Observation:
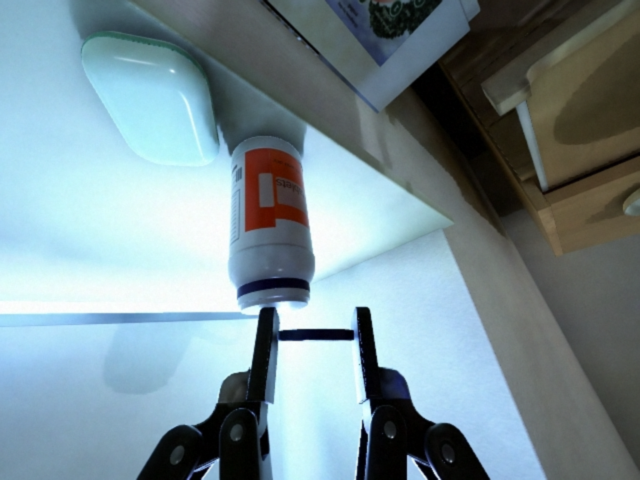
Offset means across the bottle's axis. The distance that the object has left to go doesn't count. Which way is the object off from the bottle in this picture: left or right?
right
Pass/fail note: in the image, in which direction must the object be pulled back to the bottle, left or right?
Left
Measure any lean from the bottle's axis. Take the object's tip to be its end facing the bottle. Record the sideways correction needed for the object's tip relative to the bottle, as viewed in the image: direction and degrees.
Left, 8°
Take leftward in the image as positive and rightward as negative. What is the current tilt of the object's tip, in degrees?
-8°
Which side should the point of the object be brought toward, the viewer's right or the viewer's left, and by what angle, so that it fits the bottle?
The viewer's left, 8°
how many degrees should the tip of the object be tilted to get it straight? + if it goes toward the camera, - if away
-2°
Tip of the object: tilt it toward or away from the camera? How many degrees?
Away, 2°
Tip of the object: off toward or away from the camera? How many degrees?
Toward, 2°
